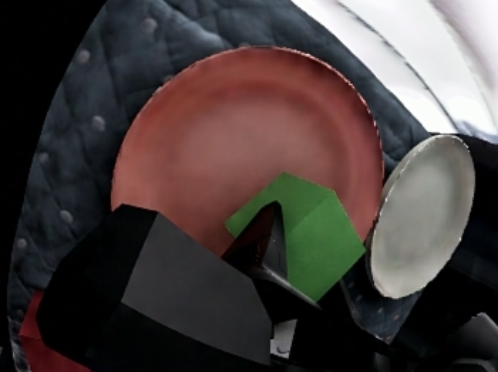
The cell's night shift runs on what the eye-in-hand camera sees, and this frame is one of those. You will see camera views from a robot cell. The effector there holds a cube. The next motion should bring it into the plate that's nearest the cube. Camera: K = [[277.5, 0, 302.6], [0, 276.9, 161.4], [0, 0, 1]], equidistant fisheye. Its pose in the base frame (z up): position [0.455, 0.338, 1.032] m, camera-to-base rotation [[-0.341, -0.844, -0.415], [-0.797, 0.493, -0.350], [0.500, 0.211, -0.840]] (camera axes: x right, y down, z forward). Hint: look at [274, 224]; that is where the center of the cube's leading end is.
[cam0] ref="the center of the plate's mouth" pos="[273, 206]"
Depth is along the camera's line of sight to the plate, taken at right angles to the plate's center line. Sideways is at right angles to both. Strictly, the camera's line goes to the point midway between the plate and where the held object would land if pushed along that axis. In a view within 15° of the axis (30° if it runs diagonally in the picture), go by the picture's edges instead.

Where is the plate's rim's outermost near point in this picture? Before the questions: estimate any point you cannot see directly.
[159, 92]

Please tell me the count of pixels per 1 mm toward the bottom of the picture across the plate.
1.6

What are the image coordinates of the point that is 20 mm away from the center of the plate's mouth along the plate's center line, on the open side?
[287, 218]

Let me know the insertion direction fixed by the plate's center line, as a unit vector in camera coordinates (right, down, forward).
[-0.50, -0.21, 0.84]

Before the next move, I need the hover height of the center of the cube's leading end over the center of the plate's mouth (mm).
2.2

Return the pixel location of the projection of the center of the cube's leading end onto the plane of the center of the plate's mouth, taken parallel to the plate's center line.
[273, 222]

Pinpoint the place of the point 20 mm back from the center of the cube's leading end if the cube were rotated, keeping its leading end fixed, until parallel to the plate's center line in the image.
[288, 237]

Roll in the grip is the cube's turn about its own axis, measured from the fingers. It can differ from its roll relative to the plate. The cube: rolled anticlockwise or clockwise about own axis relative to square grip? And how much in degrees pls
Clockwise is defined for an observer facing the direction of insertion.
9° clockwise

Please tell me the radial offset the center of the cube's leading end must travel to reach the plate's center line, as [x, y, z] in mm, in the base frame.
[10.6, -4.8, 0.0]

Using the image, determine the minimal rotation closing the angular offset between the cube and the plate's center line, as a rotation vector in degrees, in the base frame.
[-4, -2, 0]

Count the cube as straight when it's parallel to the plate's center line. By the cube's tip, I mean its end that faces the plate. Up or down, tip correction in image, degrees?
Up 4°

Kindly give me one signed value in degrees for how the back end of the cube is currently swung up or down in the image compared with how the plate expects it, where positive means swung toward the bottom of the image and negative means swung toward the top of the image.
-4°

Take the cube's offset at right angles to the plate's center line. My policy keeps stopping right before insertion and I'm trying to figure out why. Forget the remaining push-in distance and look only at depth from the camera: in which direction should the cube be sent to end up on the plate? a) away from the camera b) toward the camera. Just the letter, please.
b

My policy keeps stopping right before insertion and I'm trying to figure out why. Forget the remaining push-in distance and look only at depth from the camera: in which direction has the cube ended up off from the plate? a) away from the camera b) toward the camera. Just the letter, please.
a

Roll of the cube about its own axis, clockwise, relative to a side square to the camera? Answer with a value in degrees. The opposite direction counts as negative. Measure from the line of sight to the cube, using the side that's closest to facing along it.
13
